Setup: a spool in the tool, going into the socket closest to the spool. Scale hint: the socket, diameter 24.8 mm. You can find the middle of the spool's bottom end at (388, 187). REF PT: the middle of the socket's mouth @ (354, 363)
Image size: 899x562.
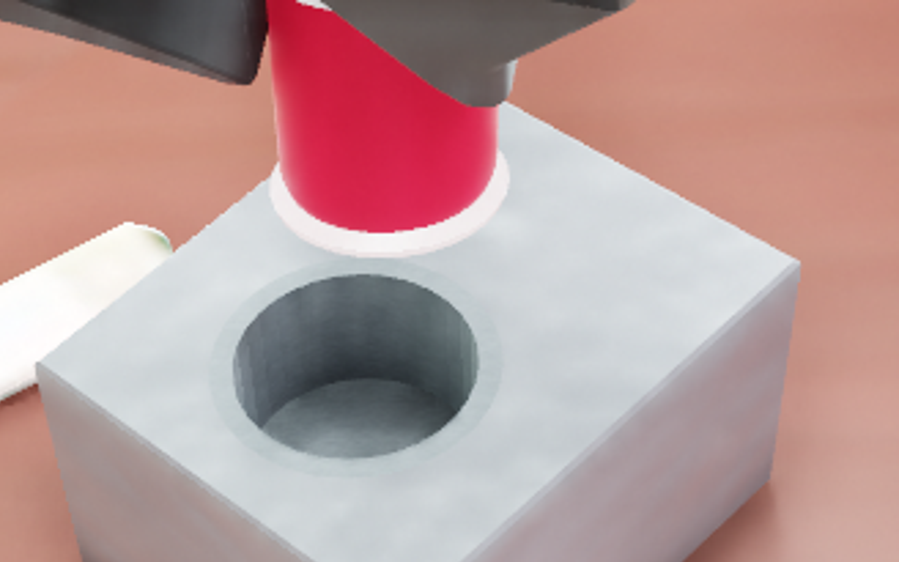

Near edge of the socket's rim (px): (360, 459)
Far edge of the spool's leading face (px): (382, 121)
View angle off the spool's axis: 55°
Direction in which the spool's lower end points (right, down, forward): [0.13, 0.72, 0.69]
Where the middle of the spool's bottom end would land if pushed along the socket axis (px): (395, 316)

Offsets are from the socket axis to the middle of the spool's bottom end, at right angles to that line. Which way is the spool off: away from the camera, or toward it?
away

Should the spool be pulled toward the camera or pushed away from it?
pulled

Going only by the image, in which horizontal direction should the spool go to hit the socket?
Leftward

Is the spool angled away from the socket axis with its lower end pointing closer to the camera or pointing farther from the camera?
Closer

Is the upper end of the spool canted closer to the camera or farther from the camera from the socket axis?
Farther
